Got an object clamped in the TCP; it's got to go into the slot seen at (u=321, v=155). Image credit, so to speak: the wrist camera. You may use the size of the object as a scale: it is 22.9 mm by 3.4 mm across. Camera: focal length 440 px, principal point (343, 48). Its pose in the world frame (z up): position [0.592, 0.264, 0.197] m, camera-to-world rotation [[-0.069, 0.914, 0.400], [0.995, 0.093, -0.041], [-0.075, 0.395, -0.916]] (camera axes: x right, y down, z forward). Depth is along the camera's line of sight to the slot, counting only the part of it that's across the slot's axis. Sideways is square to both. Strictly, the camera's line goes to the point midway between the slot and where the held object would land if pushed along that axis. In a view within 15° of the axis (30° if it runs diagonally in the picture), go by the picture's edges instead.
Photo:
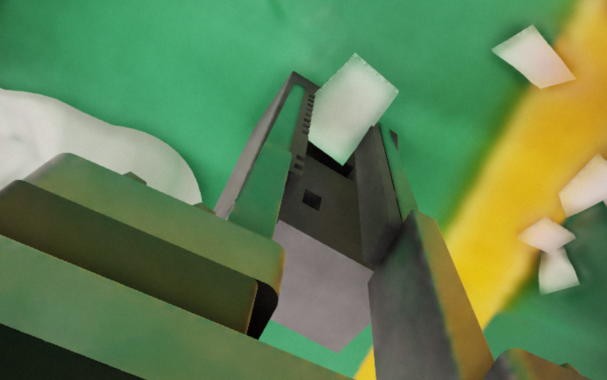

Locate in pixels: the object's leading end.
(316, 143)
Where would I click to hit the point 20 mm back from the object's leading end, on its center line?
(350, 104)
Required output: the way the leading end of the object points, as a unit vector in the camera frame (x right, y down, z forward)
[-0.57, 0.71, 0.42]
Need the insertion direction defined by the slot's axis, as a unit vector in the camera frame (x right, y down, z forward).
[-0.54, 0.76, 0.37]
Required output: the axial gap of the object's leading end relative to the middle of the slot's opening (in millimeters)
9.5
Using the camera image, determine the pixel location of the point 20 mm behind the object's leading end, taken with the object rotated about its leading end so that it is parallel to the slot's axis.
(348, 100)
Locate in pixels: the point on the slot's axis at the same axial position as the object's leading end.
(335, 137)
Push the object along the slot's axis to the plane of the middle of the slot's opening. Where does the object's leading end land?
(302, 161)
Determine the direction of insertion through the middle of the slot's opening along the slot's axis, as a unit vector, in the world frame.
[0.88, -0.48, 0.00]
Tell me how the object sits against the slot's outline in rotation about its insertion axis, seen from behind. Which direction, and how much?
Clockwise, 8 degrees
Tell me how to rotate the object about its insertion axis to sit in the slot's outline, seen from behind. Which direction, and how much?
Counterclockwise, 8 degrees
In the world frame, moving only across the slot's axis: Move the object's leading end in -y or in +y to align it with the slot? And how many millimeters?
5.9 mm +y
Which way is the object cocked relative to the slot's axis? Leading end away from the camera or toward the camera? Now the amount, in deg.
3° away
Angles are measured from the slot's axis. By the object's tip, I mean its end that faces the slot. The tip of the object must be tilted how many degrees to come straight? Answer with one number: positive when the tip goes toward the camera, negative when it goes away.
+3°
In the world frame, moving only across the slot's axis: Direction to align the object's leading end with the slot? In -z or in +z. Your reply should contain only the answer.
-z
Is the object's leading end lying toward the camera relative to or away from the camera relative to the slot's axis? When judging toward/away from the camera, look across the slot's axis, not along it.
Toward
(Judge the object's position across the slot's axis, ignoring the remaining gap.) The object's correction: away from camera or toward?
Away from the camera.
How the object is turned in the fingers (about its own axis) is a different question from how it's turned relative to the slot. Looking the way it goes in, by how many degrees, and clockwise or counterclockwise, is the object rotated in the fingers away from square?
It's rotated 8° clockwise away from square.
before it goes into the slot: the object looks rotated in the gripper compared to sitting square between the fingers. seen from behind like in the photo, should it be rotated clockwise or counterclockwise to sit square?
counterclockwise
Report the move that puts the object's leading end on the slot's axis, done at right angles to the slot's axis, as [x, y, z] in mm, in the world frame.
[3.2, 5.9, -8.9]
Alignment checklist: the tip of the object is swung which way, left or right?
left
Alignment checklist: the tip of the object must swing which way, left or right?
right
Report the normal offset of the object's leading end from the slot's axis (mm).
11.2
